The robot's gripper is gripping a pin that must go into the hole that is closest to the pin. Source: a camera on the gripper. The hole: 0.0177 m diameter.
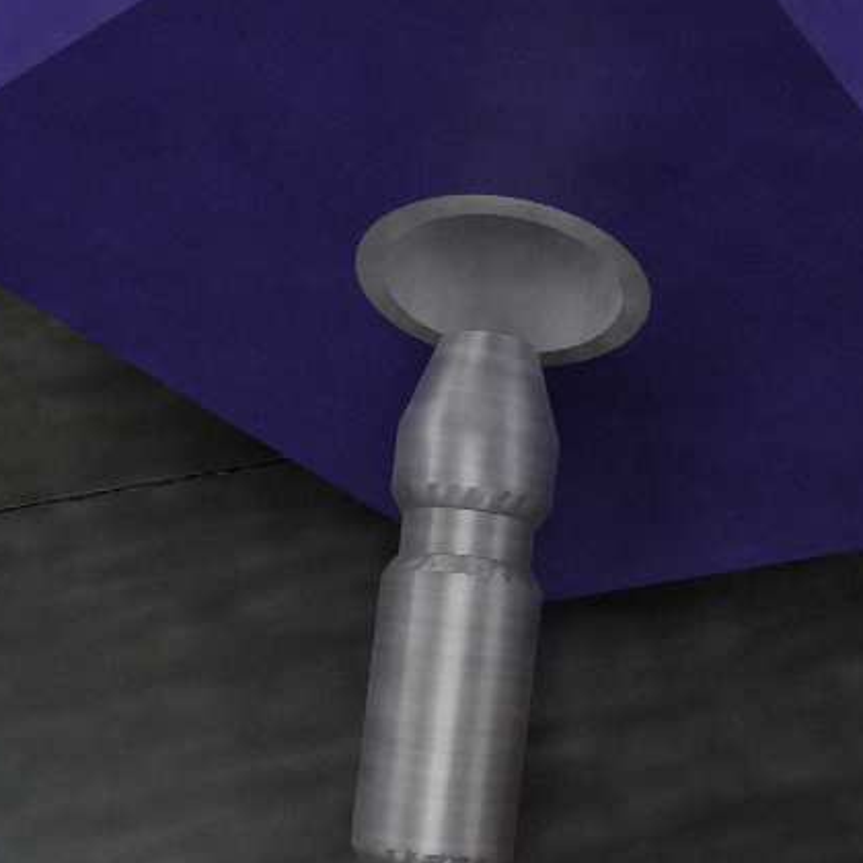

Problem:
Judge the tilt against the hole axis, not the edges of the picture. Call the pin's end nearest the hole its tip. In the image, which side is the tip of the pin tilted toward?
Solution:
Left
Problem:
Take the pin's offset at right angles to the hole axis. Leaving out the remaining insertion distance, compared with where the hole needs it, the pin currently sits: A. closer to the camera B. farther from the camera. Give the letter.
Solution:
B
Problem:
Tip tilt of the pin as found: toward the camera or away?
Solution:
As found, the tip is tilted 14° toward the camera.
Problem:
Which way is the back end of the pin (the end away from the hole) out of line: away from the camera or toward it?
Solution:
Away from the camera
